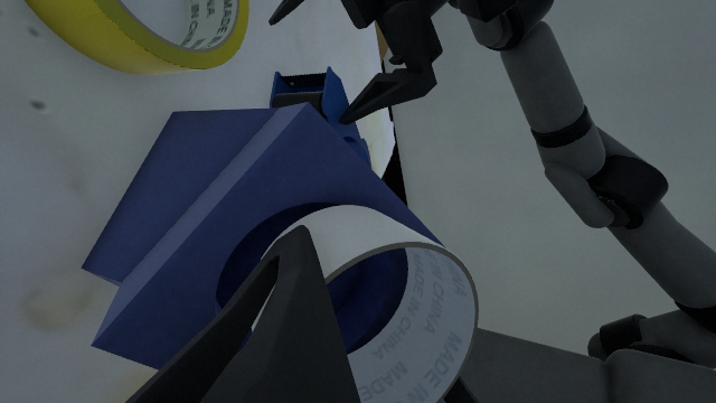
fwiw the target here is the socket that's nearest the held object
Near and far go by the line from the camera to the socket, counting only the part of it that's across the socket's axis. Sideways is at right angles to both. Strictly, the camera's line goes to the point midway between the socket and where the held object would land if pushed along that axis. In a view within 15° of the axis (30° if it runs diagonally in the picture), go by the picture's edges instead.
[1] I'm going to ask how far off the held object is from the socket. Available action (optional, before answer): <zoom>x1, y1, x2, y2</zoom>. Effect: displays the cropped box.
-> <zoom>100, 63, 440, 403</zoom>
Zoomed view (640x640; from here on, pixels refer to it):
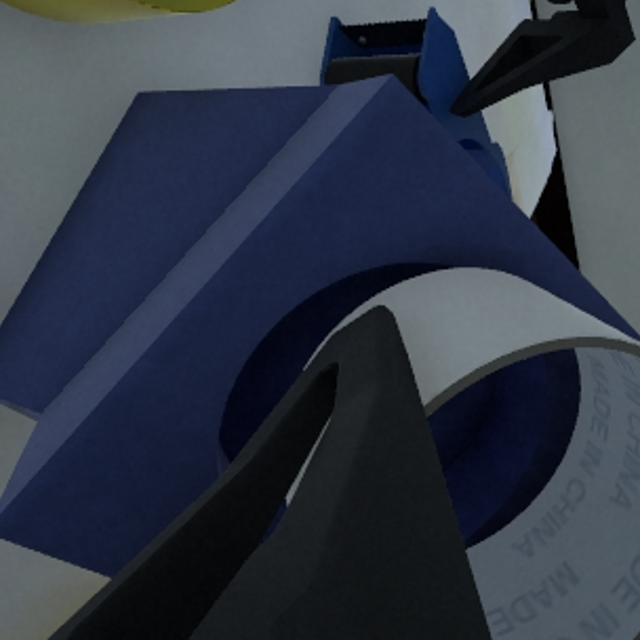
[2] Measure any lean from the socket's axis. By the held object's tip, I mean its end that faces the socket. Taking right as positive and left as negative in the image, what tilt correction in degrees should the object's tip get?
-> -1.9°
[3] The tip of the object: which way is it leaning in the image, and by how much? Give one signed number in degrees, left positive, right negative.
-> -1.9°
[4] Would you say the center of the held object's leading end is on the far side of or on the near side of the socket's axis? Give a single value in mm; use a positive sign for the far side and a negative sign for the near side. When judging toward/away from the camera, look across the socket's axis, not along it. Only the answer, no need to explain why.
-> 6.2
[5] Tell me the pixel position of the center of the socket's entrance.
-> x=403, y=427
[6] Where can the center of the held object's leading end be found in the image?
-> x=451, y=425
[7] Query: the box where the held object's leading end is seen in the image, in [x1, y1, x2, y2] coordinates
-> [280, 268, 587, 569]
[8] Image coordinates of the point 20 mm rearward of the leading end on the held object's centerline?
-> x=486, y=470
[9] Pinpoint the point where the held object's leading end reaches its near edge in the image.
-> x=360, y=304
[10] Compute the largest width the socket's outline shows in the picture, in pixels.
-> 356 px
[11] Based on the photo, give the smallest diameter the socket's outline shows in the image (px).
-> 287 px
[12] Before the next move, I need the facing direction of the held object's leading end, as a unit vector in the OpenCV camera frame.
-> [-0.42, -0.23, 0.87]
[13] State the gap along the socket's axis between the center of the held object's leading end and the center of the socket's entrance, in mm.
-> 3.5 mm
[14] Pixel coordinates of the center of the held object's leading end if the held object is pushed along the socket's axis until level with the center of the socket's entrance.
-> x=446, y=419
